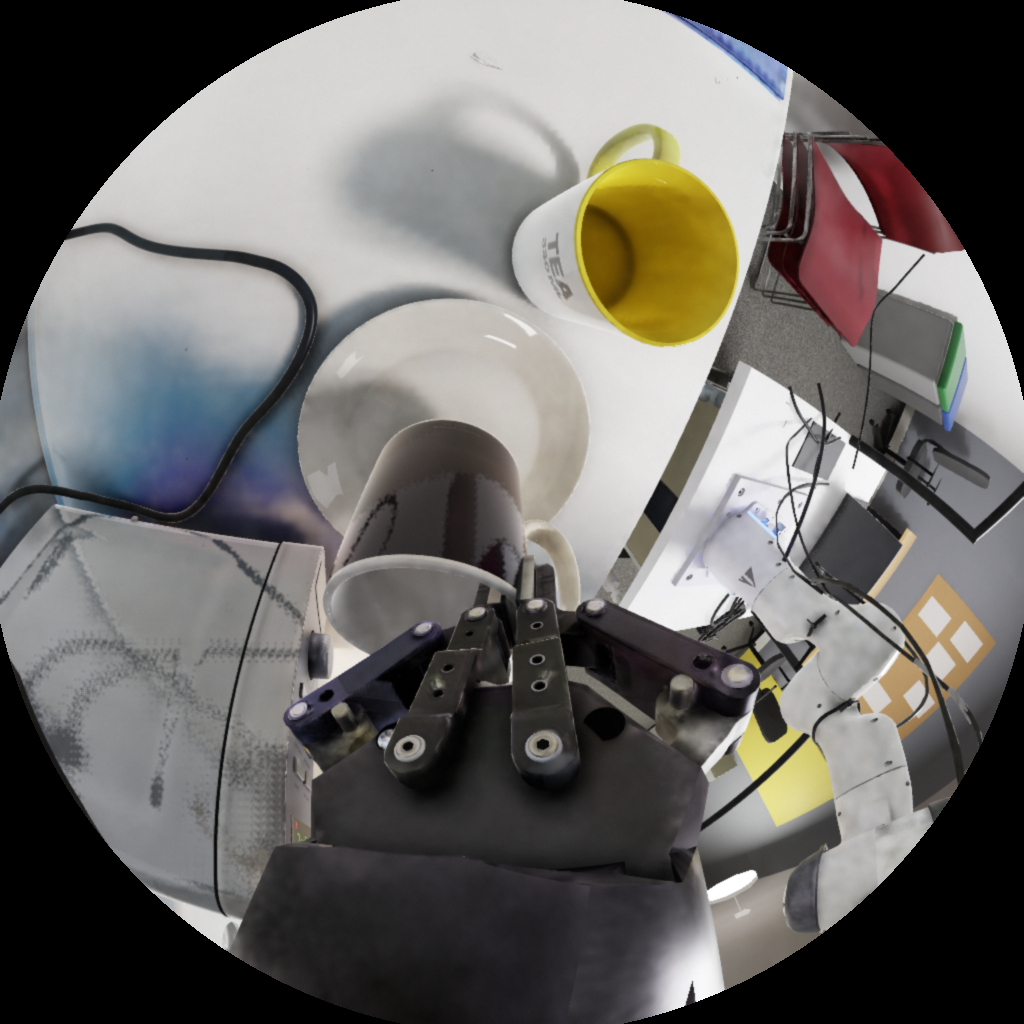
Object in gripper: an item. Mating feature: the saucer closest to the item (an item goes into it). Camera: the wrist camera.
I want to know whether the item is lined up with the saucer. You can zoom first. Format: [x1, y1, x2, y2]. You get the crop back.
[300, 260, 770, 730]
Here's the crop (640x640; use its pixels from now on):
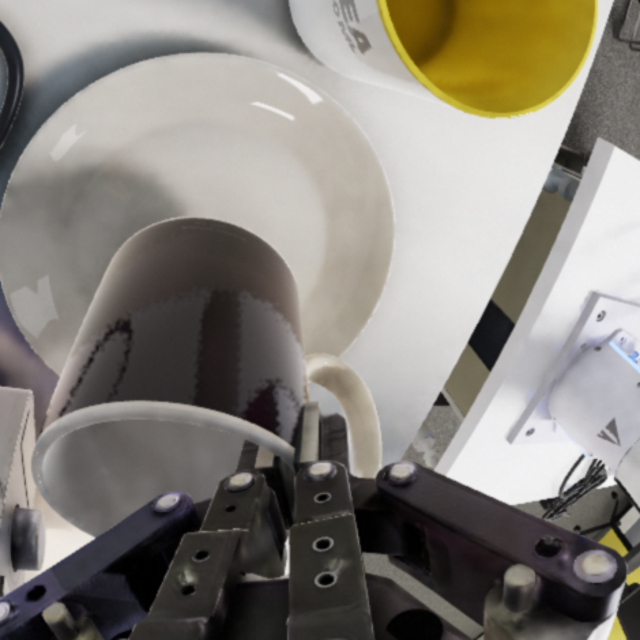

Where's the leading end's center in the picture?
[200, 300]

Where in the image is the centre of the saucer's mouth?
[201, 267]

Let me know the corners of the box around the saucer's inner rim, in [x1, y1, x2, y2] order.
[2, 58, 390, 417]

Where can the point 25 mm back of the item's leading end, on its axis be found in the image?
[194, 337]

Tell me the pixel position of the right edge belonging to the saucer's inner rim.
[391, 238]

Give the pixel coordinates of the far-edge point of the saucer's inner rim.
[228, 414]

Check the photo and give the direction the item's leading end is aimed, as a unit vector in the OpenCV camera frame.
[-0.03, -0.66, 0.75]

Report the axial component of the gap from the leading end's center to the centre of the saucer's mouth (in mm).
11.9

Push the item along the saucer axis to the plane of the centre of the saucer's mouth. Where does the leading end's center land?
[198, 287]

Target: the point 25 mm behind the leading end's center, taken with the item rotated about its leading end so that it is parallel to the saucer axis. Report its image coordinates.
[206, 331]

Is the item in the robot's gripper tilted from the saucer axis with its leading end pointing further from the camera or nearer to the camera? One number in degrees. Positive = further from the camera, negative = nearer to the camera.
-6

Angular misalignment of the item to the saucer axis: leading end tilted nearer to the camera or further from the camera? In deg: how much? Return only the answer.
6° nearer

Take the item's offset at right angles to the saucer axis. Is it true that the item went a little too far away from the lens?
Yes

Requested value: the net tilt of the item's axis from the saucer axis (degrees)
13
